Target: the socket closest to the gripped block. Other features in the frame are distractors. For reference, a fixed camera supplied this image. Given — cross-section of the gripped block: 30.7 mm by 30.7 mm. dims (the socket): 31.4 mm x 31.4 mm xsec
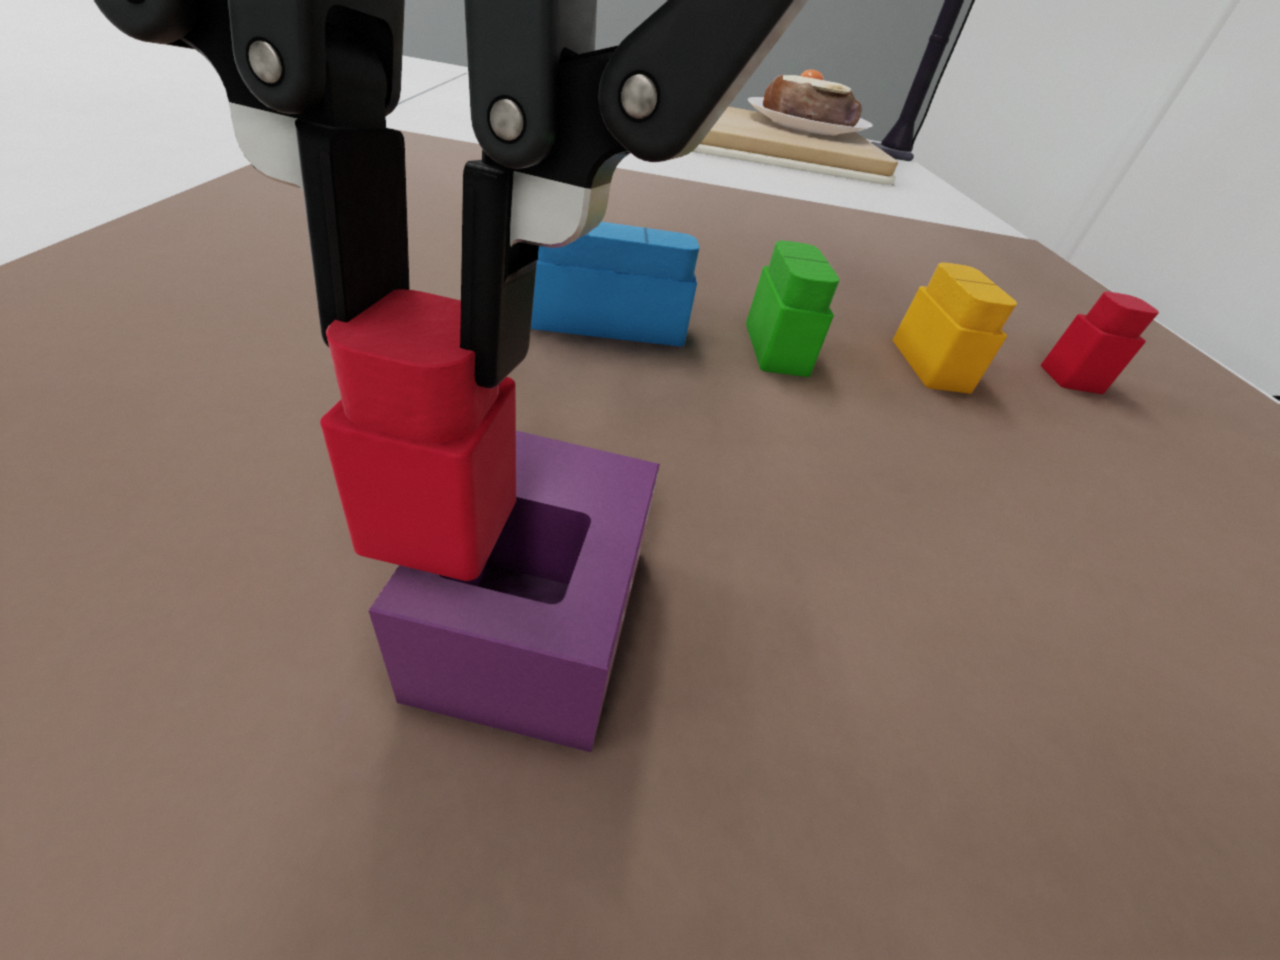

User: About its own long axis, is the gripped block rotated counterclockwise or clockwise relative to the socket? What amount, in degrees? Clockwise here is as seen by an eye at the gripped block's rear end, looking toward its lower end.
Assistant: 1° counterclockwise

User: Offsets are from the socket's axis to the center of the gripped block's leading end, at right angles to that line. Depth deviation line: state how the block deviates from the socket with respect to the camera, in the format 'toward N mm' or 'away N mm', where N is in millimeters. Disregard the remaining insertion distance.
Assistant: away 7.5 mm

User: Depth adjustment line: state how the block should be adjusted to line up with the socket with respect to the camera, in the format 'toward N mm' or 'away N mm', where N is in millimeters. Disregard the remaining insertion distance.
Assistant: toward 7.5 mm

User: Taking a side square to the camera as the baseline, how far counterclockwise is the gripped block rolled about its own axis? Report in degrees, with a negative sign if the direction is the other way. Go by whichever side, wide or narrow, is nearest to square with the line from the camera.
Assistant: -29

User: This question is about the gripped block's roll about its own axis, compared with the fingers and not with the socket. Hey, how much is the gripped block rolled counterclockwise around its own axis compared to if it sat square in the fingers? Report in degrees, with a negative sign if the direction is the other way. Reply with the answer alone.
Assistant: 2

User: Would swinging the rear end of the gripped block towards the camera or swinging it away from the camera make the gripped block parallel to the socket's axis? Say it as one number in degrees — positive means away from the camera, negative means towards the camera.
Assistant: 1

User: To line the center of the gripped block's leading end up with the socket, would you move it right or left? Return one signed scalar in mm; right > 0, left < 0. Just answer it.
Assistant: 18.8

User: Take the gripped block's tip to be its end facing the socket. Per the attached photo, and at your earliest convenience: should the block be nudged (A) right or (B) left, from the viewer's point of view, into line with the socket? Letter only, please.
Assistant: A
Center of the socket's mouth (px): [519, 542]
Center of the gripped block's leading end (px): [440, 523]
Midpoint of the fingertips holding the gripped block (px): [433, 354]
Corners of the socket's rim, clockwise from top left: [484, 489], [593, 515], [560, 606], [432, 575]
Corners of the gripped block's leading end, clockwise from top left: [411, 471], [519, 496], [475, 584], [348, 554]
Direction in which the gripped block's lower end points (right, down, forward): [-0.16, 0.73, 0.66]
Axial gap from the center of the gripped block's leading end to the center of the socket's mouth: 1.7 mm
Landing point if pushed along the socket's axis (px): [441, 528]
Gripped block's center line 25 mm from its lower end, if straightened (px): [430, 446]
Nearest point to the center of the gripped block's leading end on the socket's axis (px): [519, 538]
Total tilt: 1°
